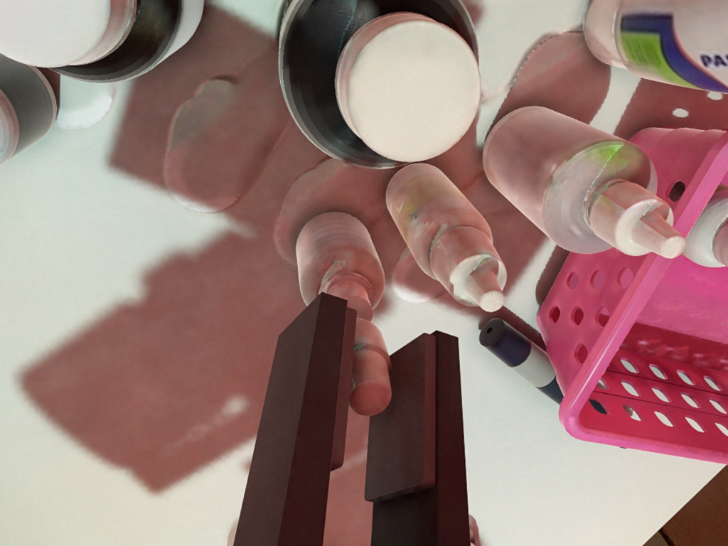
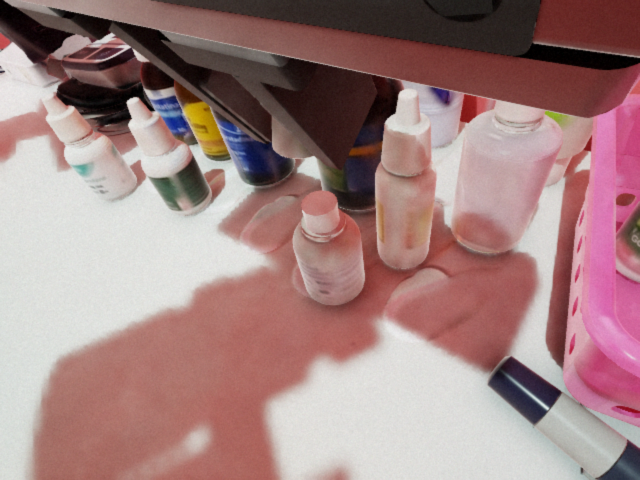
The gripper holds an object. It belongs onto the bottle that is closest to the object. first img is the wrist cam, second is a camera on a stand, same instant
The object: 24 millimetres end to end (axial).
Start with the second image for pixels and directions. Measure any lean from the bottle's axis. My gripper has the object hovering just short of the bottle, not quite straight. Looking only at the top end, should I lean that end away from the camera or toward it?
Toward the camera.
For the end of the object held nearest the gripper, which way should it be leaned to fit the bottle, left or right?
left
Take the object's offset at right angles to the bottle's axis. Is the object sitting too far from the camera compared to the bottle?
Yes
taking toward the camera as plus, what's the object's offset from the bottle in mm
-5.1 mm
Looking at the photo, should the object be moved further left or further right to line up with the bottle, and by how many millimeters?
Further right, 1.9 mm
